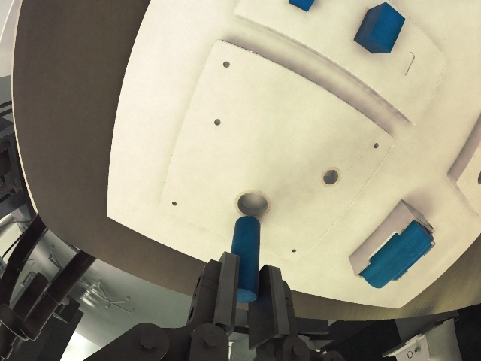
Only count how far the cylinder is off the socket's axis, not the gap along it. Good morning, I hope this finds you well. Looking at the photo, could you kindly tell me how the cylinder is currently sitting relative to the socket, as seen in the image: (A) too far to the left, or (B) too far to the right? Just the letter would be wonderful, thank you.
A
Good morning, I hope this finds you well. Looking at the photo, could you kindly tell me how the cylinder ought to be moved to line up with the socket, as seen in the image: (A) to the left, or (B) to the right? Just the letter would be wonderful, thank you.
B
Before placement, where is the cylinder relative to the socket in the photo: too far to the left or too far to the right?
It's too far to the left.
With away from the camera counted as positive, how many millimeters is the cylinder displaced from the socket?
11.6 mm
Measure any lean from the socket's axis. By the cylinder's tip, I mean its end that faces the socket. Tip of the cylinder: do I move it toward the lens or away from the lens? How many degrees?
Away from the lens, 2°
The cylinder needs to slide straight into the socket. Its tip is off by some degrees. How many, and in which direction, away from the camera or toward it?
2 degrees, toward the camera.
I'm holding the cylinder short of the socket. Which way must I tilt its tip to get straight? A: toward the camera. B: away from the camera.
B
